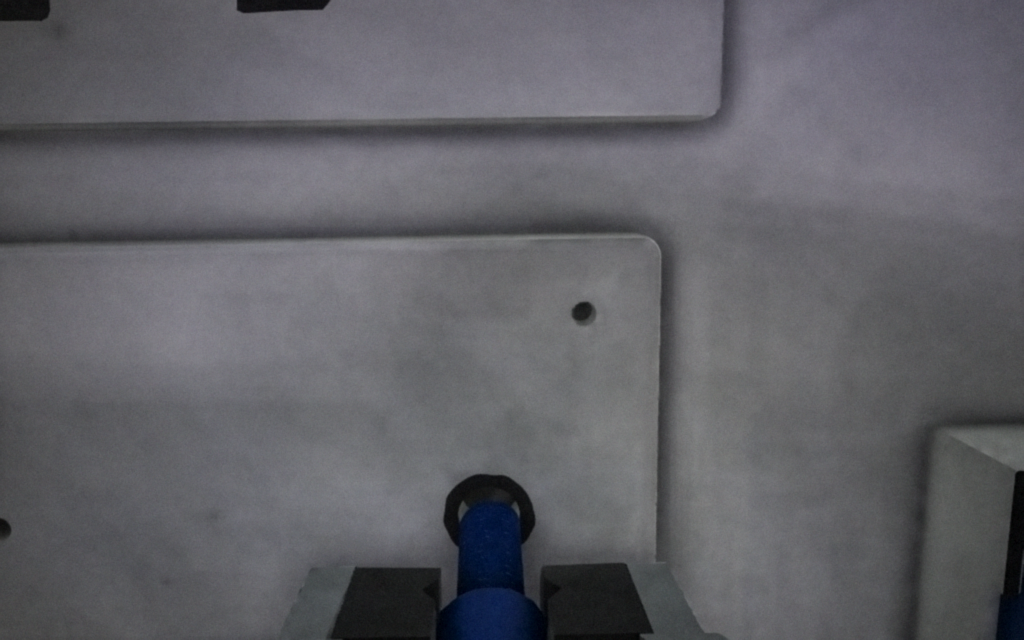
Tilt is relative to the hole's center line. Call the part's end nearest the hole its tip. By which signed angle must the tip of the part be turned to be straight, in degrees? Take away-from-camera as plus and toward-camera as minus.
+11°
